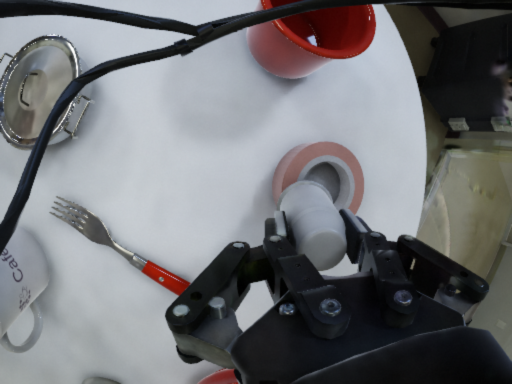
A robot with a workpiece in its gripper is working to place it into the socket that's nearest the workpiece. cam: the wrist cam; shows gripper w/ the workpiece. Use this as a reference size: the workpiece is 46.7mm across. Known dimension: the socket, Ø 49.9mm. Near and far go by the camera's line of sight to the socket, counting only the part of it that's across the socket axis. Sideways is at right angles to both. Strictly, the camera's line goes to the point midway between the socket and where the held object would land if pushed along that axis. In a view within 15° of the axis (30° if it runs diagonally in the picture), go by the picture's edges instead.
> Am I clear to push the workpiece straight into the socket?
No. Tilt the workpiece's rear end 12.4° up in the image and 10.9° away from the camera, pivoting on its leading end. Move the workpiece 21 mm up in the image and 18 mm away from the camera. Then slide it straight in.

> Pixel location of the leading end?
[304, 207]

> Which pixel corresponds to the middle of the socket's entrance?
[326, 189]

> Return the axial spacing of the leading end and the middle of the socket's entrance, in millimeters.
9 mm

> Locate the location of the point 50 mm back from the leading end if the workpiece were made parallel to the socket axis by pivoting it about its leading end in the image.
[335, 224]

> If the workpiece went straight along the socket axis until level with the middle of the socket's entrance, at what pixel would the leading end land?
[300, 205]

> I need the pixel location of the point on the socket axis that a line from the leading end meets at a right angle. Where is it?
[331, 191]
